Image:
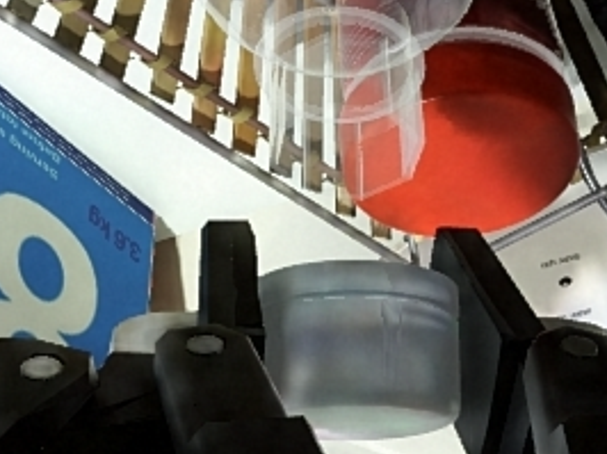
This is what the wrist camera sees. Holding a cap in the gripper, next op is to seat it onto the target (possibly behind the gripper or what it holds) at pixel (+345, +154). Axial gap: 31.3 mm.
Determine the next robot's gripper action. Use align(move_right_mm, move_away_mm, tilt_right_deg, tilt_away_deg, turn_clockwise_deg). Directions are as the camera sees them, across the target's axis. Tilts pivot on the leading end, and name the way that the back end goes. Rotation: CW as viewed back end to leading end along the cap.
align(-0.4, 7.1, 0, -14, 0)
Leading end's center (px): (351, 293)
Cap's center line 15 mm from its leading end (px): (352, 395)
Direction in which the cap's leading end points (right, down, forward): [0.05, -0.90, 0.43]
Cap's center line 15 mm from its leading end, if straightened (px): (352, 386)
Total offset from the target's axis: 7 mm
